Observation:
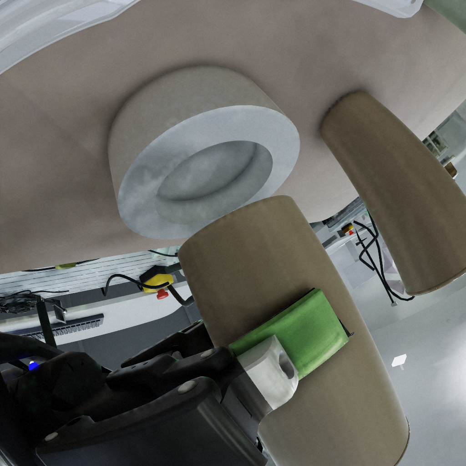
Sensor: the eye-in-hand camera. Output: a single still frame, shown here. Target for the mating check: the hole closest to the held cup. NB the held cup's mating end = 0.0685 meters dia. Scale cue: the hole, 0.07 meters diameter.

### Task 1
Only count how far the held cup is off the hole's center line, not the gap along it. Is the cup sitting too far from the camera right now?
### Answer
Yes

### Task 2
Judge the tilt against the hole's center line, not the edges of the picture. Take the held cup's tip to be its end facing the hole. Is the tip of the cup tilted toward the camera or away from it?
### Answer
toward

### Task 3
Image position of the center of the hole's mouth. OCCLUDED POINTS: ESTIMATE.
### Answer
[216, 189]

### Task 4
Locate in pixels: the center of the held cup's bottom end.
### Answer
[234, 226]

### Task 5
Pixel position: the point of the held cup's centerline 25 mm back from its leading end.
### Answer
[256, 269]

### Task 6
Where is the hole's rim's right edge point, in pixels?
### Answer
[272, 161]

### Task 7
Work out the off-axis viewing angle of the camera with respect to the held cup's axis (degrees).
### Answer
79

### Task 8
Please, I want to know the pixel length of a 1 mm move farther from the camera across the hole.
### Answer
0.9

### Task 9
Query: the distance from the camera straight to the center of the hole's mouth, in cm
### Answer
12.9 cm

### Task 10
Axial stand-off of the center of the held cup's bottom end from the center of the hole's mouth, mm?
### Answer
23.3 mm

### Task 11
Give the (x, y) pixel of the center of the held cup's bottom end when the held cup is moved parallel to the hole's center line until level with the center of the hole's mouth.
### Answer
[216, 192]

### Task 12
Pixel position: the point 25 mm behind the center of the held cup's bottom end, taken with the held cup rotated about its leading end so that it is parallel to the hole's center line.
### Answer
[255, 269]

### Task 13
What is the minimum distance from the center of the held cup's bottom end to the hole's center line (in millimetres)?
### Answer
2.9
